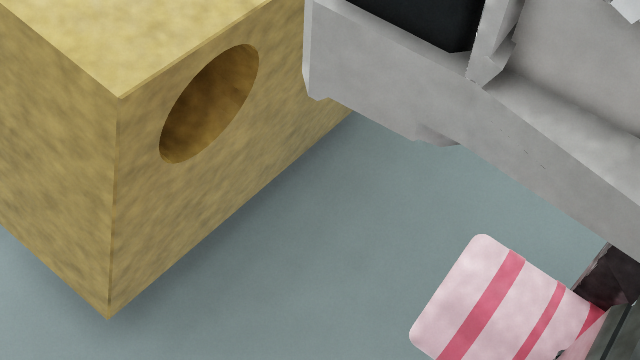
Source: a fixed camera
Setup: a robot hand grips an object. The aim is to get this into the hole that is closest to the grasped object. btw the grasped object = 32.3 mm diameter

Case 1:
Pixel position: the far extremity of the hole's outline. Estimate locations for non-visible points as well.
[231, 121]
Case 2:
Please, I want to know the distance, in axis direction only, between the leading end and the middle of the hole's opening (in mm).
76 mm
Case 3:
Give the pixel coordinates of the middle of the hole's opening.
[210, 105]
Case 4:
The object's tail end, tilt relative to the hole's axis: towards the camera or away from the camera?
Away
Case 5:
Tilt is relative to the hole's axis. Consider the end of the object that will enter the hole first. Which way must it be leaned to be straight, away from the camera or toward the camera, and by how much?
Away from the camera, 3°
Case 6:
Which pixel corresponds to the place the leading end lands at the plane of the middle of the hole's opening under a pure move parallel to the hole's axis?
[211, 104]
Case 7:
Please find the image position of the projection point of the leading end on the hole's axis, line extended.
[440, 284]
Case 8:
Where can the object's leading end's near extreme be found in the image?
[441, 283]
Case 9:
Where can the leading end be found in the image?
[441, 283]
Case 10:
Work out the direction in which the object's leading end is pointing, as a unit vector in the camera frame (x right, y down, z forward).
[-0.81, -0.55, 0.19]
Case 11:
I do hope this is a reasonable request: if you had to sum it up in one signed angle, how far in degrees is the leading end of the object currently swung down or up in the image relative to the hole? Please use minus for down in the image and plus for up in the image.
-4°
